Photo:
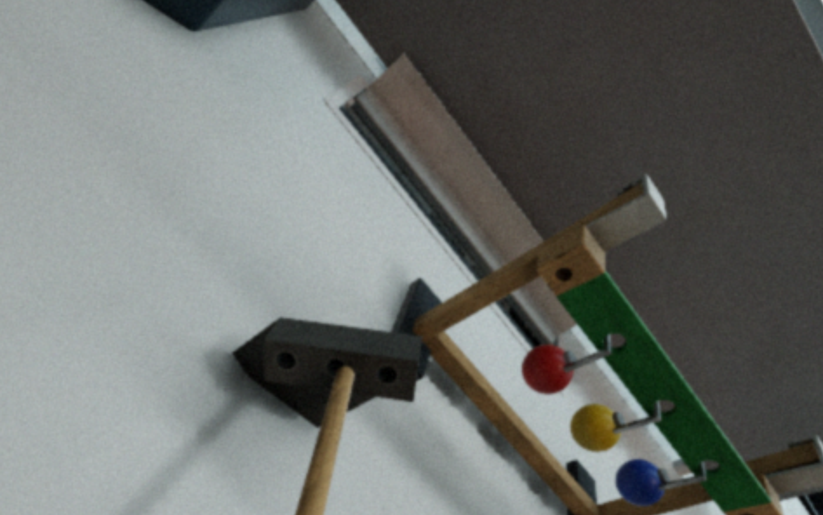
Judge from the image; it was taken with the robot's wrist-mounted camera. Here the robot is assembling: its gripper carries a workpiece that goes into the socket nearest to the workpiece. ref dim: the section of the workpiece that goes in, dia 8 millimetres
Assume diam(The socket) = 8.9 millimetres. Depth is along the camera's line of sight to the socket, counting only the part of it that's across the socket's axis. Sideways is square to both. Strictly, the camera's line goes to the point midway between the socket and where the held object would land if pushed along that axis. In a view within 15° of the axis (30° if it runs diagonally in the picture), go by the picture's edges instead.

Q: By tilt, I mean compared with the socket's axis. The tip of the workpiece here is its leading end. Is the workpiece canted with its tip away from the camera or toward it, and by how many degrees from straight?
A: Tip away from the camera, 4°
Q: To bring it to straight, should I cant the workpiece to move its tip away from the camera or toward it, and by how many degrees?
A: Tip toward the camera, 4°
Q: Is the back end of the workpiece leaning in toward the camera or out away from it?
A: toward
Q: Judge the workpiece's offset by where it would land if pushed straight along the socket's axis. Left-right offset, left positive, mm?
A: -4.9 mm
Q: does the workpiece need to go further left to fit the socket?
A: yes
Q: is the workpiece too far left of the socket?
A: no
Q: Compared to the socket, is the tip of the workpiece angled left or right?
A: Left.
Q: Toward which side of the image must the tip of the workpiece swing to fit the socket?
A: Right
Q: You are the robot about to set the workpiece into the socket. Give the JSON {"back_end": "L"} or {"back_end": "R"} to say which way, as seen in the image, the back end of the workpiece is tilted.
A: {"back_end": "R"}
